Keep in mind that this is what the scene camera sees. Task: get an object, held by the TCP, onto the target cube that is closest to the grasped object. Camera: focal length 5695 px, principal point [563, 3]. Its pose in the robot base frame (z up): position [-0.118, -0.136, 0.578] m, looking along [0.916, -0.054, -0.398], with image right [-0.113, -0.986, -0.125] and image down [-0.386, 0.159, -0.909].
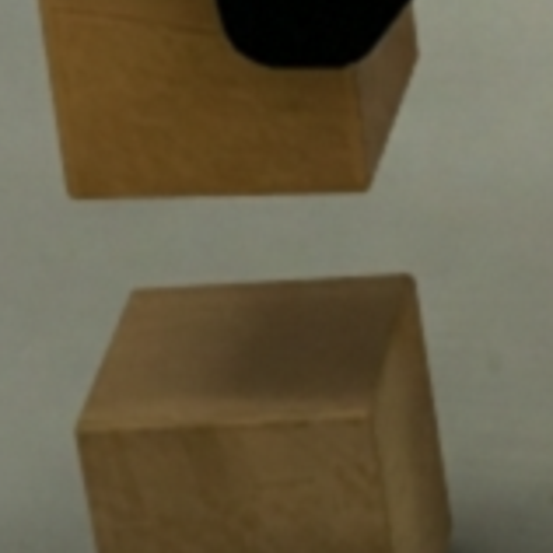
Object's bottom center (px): [246, 130]
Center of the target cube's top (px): [246, 346]
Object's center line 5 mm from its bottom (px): [240, 84]
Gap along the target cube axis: 23.2 mm
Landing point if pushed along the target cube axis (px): [281, 341]
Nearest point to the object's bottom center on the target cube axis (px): [211, 135]
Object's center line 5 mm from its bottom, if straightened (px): [239, 83]
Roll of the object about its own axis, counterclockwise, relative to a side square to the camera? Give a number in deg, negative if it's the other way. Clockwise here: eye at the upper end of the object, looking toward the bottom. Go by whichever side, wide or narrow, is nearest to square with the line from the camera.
-14.3
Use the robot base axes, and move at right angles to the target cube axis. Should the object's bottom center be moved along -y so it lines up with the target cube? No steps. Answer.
No
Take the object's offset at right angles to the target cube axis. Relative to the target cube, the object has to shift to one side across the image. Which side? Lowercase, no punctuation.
left
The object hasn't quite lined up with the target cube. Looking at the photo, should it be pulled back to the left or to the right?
It should be pulled back to the left.
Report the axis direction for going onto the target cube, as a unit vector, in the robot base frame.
[0.00, 0.00, -1.00]
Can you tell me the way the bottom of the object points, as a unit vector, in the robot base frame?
[0.03, 0.03, -1.00]
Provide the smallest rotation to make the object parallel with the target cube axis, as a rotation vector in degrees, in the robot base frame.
[-1, 1, 0]
